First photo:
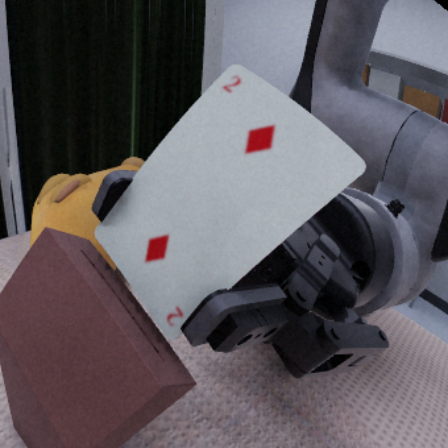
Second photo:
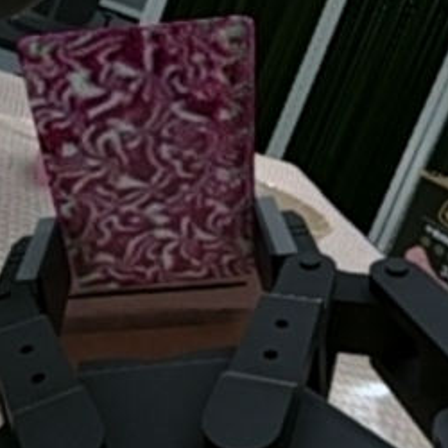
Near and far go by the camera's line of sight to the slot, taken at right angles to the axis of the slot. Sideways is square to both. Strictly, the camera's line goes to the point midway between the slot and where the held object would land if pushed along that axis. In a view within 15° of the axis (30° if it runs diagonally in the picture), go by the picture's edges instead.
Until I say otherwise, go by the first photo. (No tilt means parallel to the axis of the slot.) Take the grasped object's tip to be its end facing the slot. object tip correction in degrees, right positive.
-2
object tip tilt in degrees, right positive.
2
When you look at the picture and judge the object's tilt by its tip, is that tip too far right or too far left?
The tip is too far right.
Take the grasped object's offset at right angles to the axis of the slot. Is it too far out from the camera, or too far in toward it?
Too far out from the camera, 2.9 mm.
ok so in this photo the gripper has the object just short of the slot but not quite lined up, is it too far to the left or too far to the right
too far to the left
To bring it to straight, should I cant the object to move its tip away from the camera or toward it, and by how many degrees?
Tip toward the camera, 8°
